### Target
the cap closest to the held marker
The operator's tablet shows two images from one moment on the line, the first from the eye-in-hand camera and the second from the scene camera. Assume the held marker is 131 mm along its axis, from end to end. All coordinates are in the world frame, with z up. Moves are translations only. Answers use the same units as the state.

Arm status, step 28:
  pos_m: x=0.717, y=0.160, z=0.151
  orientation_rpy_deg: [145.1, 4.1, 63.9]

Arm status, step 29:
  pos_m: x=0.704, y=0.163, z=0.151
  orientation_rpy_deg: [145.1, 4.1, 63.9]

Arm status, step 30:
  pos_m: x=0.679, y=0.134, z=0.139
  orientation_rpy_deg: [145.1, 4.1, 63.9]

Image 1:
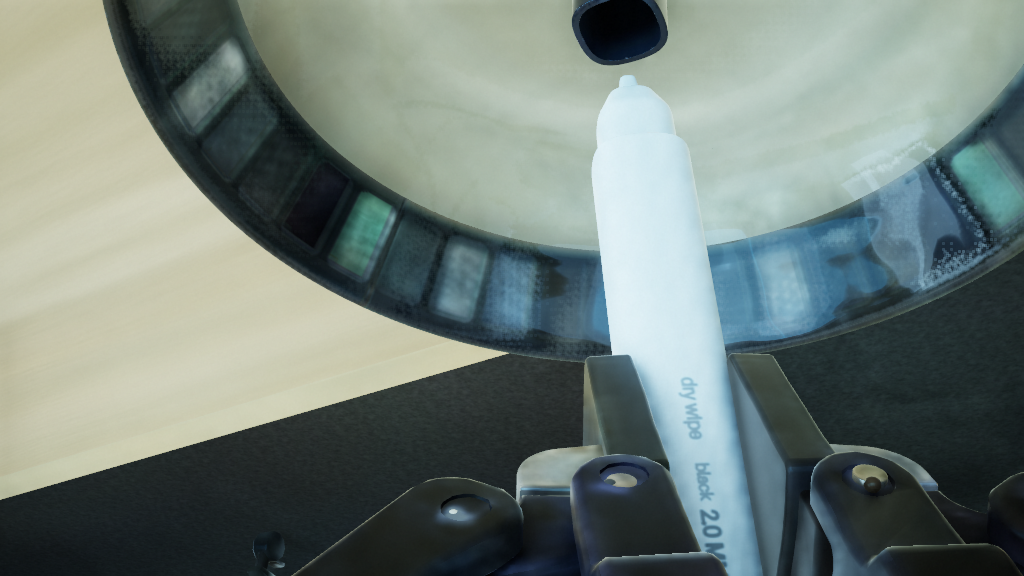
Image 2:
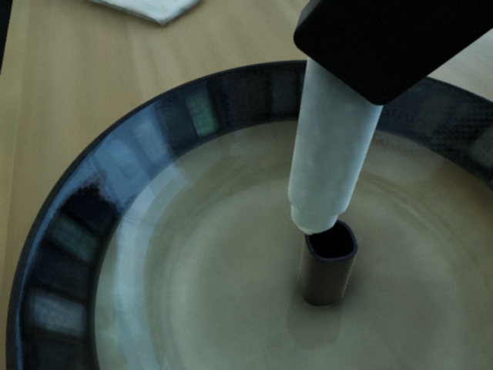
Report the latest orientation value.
[145.1, 4.1, 63.9]
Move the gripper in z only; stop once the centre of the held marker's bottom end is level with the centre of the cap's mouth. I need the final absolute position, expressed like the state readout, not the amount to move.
x=0.679, y=0.134, z=0.134
